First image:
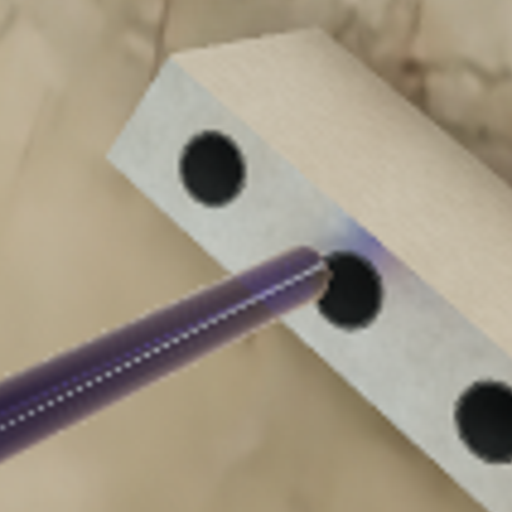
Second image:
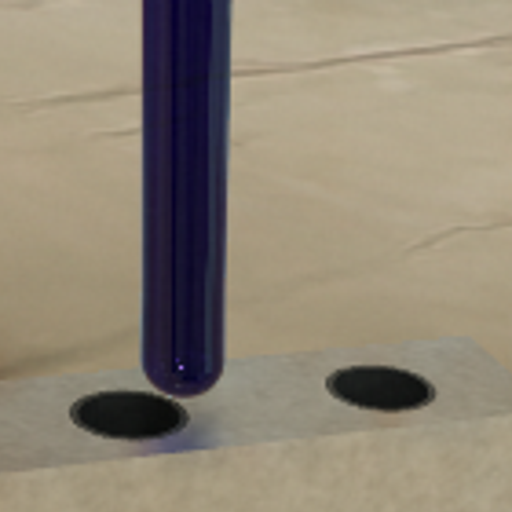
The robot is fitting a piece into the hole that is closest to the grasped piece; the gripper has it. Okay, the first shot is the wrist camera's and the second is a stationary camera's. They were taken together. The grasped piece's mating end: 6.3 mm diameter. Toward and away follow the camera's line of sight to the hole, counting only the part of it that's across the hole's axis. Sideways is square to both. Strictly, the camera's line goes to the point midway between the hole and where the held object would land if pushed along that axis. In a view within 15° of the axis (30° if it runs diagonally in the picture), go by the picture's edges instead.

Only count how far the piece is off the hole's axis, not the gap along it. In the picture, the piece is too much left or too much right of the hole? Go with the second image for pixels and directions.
Too much right
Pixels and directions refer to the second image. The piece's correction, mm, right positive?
-4 mm
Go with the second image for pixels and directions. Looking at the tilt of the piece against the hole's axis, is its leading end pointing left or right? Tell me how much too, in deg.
Right, 1°
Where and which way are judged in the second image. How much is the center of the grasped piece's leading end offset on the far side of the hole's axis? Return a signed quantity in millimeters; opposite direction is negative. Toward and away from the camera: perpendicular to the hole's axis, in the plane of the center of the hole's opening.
2
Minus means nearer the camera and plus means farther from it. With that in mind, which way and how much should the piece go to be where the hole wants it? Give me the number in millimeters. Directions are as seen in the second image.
-2 mm
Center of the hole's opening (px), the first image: [347, 290]
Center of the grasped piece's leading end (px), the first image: [312, 269]
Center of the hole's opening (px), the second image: [129, 414]
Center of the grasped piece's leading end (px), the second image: [182, 394]
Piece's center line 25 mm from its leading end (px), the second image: [186, 65]
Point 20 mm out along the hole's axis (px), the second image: [134, 153]
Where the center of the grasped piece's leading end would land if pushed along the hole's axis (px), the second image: [182, 406]
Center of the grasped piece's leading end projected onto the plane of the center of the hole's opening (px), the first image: [316, 268]
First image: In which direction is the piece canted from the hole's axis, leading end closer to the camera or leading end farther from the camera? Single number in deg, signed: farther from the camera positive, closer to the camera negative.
1
